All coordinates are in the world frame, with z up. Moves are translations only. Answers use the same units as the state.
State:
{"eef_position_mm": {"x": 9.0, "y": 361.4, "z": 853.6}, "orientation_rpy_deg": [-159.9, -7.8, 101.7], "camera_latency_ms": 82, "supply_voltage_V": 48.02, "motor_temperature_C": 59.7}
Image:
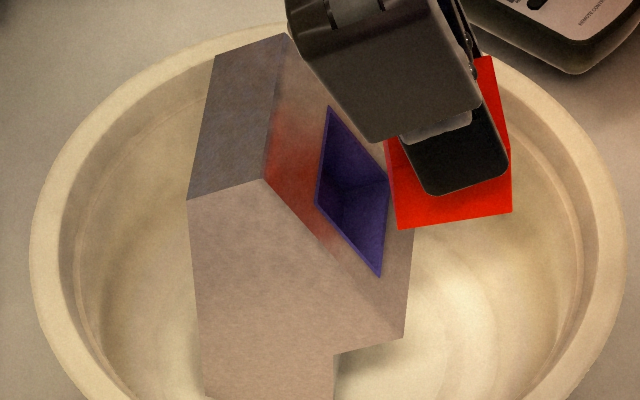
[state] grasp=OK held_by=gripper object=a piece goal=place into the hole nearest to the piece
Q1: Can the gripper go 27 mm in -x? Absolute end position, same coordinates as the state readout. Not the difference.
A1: {"x": -18.0, "y": 361.4, "z": 853.6}
